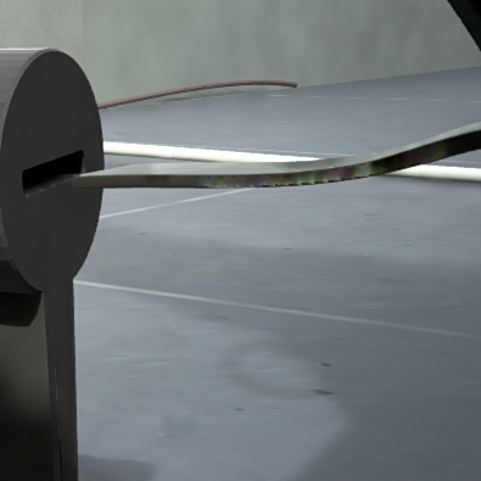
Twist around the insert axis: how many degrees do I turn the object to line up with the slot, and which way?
4°, counterclockwise
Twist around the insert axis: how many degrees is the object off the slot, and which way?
4°, clockwise
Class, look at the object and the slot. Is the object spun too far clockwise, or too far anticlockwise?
clockwise
